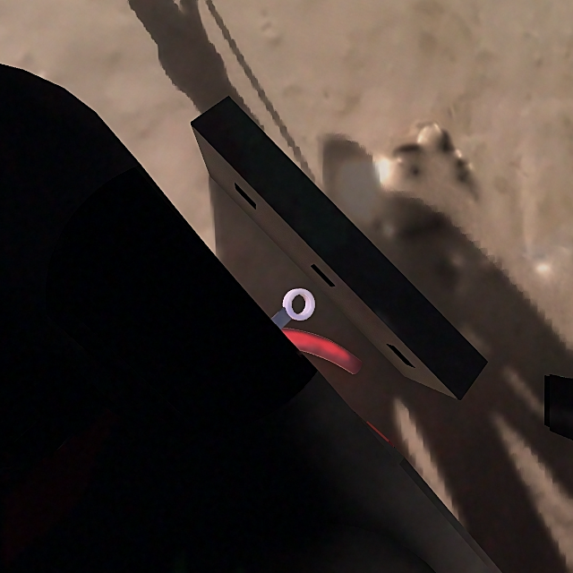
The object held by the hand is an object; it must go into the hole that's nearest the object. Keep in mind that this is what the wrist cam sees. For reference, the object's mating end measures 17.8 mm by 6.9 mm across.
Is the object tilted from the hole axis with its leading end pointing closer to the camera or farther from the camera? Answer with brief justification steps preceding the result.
If it were straight, the object would be seen about 77° from end-on
It's seen about 72° from end-on
Its rear end leans 77 - 72 = 5° closer to the camera, so its leading end points farther from the camera
Final answer: farther
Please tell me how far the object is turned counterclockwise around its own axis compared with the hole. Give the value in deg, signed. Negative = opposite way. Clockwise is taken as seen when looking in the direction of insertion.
-12
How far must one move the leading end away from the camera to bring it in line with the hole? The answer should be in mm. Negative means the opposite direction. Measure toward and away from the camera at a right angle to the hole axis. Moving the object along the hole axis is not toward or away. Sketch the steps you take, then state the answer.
Leading end at [309, 293], hole at [322, 275]
Gap along the axis ≈ 14.4 mm
Pushed straight in, it lands at [326, 277]
Its miss has a component of 1.5 px closer to the camera
Scale that way ≈ 0.56 px/mm
Offset = 1.5 / 0.56 = 2.7 mm
Final answer: 2.7
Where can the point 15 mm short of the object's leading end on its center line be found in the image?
[291, 311]
